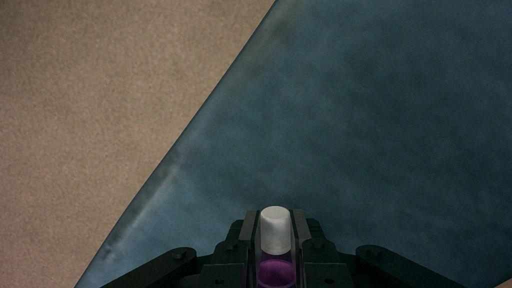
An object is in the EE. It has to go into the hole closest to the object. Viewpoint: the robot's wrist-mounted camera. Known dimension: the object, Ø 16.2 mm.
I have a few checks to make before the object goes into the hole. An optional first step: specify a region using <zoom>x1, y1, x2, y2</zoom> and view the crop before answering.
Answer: <zoom>220, 168, 340, 288</zoom>
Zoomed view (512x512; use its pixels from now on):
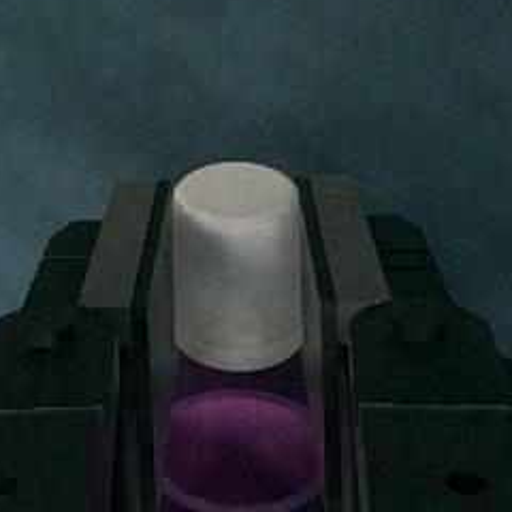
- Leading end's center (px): [238, 327]
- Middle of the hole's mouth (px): [239, 448]
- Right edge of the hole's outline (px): [324, 450]
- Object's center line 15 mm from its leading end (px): [236, 218]
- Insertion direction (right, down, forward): [0.02, 0.98, 0.21]
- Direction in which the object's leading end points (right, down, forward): [0.03, 0.95, 0.30]
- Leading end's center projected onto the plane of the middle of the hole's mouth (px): [239, 429]
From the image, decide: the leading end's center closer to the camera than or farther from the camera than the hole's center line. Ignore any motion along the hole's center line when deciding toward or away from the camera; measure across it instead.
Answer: Farther
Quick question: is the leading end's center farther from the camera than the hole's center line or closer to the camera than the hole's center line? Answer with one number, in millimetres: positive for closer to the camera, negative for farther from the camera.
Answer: -3.5
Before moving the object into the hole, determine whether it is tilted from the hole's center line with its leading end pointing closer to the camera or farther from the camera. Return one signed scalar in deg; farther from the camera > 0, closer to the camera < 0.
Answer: 5
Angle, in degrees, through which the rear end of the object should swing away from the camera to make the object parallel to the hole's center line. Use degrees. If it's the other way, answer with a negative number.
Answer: 5
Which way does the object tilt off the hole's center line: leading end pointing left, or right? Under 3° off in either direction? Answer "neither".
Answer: neither
